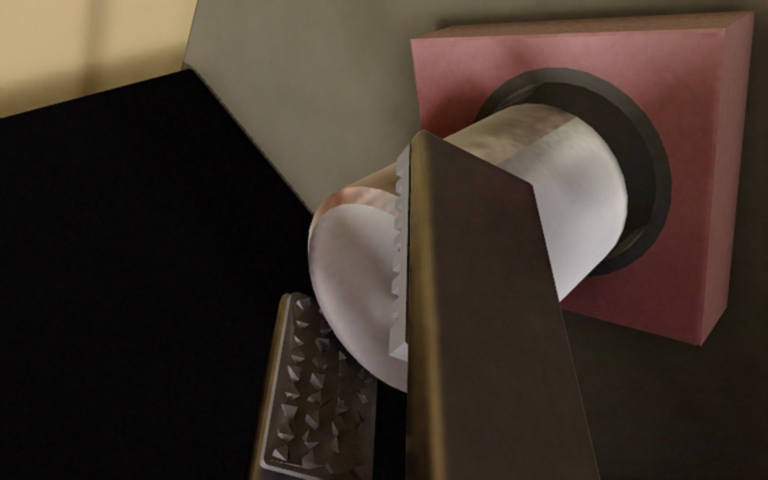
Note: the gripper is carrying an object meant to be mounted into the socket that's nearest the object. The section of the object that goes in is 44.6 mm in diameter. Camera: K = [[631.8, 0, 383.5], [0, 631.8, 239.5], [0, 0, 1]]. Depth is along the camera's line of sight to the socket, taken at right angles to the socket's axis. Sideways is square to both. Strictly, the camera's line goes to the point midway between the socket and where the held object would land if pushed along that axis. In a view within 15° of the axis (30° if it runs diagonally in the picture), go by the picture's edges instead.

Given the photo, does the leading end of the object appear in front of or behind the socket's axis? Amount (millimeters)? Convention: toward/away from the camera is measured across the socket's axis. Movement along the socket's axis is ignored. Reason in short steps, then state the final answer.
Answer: Leading end at x=541, y=190, socket at x=558, y=178
Gap along the axis ≈ 0.8 mm
Pushed straight in, it lands at x=542, y=189
Its miss has a component of 19.4 px away from the viewer
Scale that way ≈ 3.44 px/mm
Offset = 19.4 / 3.44 = 5.6 mm
=> 5.6 mm behind
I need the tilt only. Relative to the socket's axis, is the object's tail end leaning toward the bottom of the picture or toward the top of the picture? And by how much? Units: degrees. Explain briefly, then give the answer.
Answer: Leading end at x=541, y=190
50 mm back along its center line: x=415, y=279
If it were straight, that would be at x=415, y=278
The difference has a component of 1.0 px toward the bottom of the picture
At about 5.06 px/mm, that's 1.0 / 5.06 = 0.2 mm
Its tail end leans asin(0.2 / 50) = 0° that way
=> 0°
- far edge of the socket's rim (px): x=498, y=220
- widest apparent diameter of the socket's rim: 193 px
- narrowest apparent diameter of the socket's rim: 166 px
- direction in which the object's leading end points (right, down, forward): [0.66, -0.40, 0.64]
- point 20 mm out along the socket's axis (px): x=515, y=208
